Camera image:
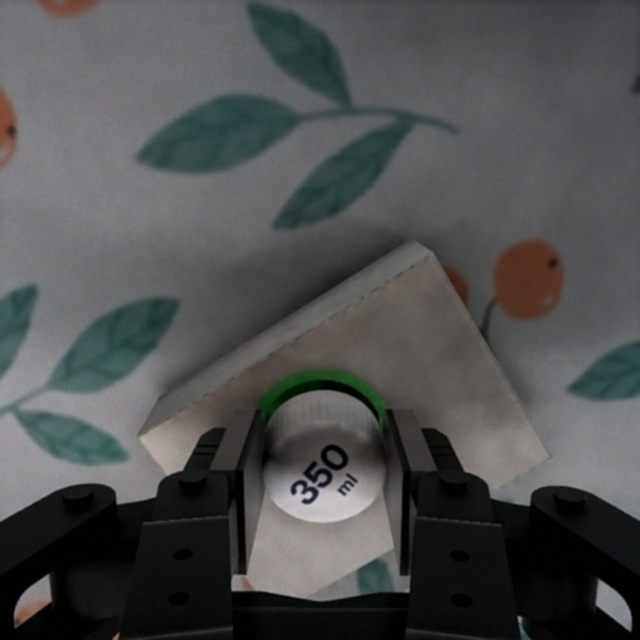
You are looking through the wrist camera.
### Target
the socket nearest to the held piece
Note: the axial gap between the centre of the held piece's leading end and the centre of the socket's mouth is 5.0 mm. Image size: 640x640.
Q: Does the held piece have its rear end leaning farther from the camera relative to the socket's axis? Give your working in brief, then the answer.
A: If it were straight, the held piece would be seen about 25° from end-on
It's seen about 35° from end-on
Its rear end leans 35 - 25 = 10° farther from the camera, so its leading end points closer to the camera
Answer: yes
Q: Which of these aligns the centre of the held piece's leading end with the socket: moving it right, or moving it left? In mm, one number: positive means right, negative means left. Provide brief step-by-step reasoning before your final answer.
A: Leading end at (322, 439), socket at (321, 438)
Gap along the axis ≈ 5.0 mm
Pushed straight in, it lands at (321, 431)
Its miss has a component of 0.7 px right
Scale that way ≈ 3.82 px/mm
Offset = 0.7 / 3.82 = 0.2 mm
Answer: -0.2
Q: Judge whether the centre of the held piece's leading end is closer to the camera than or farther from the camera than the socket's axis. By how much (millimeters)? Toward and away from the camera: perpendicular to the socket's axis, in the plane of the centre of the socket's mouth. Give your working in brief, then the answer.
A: Leading end at (322, 439), socket at (321, 438)
Gap along the axis ≈ 5.0 mm
Pushed straight in, it lands at (321, 431)
Its miss has a component of 6.9 px closer to the camera
Scale that way ≈ 3.54 px/mm
Offset = 6.9 / 3.54 = 1.9 mm
Answer: 1.9 mm closer
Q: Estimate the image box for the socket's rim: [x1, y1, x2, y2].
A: [259, 379, 383, 495]
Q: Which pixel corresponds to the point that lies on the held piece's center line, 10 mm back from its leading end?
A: (324, 464)
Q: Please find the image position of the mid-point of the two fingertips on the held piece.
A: (324, 456)
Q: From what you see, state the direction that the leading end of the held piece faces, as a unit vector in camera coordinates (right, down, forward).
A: [-0.04, -0.41, 0.91]
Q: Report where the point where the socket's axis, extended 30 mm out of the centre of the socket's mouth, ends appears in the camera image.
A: (327, 496)
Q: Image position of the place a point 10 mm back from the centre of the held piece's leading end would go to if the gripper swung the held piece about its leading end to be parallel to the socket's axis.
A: (324, 457)
